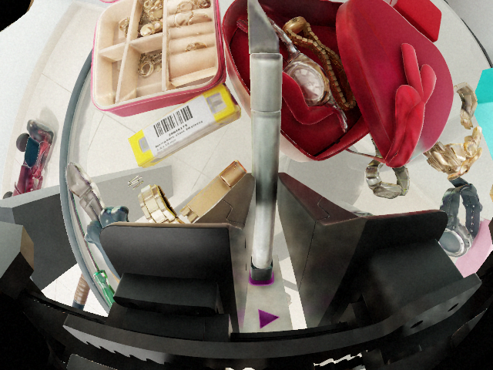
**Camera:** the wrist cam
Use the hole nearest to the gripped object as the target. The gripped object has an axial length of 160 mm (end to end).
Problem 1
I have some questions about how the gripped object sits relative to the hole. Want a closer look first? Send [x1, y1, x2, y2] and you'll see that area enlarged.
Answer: [210, 200, 320, 310]
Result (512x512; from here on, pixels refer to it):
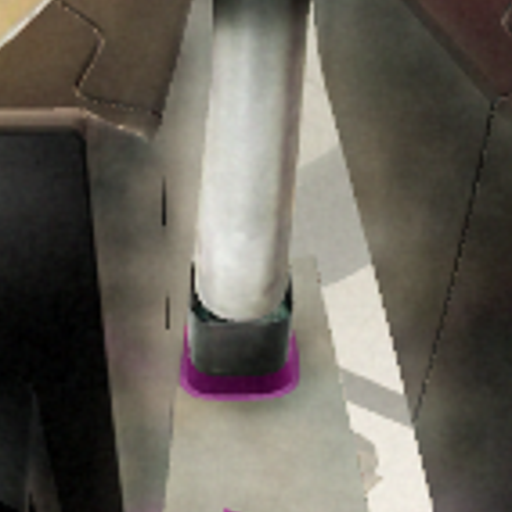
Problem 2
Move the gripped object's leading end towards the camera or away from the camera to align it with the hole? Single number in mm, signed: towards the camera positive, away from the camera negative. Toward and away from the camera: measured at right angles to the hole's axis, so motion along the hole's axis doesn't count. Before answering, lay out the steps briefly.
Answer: Leading end at (238, 343), hole at (237, 357)
Gap along the axis ≈ 0.9 mm
Pushed straight in, it lands at (238, 347)
Its miss has a component of 9.7 px away from the camera
Scale that way ≈ 4.89 px/mm
Offset = 9.7 / 4.89 = 2.0 mm
=> 2.0
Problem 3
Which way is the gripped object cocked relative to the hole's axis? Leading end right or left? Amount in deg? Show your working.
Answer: Leading end at (238, 343)
50 mm back along its center line: (248, 96)
If it were straight, that would be at (250, 69)
The difference has a component of 0.2 px left
At about 8.39 px/mm, that's 0.2 / 8.39 = 0.0 mm
Its back end leans asin(0.0 / 50) = 0° that way
=> 0°
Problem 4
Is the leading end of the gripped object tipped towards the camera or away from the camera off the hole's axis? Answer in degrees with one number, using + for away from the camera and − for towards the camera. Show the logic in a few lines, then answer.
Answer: If it were straight, the gripped object would be seen about 42° from end-on
It's seen about 35° from end-on
Its back end leans 42 - 35 = 7° towards the camera, so its leading end points away from the camera
=> 7
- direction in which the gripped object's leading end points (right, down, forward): [0.02, 0.85, 0.53]
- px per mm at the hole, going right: 6.7
